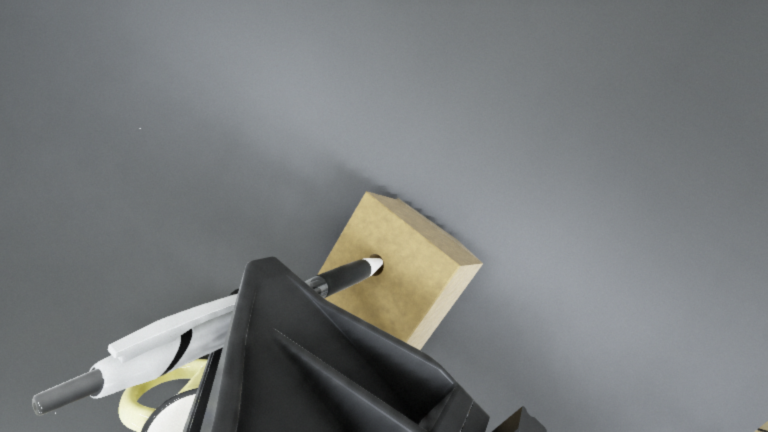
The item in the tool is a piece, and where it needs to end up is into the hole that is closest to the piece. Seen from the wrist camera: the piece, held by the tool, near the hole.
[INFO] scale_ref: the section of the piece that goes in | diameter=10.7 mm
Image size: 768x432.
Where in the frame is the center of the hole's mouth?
(374, 264)

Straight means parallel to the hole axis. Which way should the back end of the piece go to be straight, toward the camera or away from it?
Away from the camera, by 3°.

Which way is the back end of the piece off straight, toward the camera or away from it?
Toward the camera, by 3°.

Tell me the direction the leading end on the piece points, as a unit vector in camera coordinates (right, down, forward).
[0.48, -0.08, 0.87]

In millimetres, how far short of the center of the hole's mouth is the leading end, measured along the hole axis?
2.2 mm

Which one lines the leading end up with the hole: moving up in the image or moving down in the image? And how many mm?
down, 1.6 mm

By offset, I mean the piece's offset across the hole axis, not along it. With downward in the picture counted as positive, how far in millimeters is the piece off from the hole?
-1.6 mm

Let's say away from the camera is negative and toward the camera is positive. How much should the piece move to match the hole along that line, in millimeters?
-5.5 mm

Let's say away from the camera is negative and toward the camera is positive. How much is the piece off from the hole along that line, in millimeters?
+5.5 mm

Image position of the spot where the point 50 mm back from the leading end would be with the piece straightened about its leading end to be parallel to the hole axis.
(318, 264)

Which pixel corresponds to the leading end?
(380, 261)

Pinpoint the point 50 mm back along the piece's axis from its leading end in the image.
(324, 284)

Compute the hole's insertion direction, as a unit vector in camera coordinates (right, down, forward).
[0.54, 0.09, 0.84]

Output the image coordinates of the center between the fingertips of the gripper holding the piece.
(250, 276)

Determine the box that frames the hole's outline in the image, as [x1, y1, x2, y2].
[365, 253, 383, 275]

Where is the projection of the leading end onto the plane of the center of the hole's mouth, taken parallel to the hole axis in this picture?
(382, 261)

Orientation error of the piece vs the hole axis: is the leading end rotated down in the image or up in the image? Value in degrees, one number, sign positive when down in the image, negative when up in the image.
-10
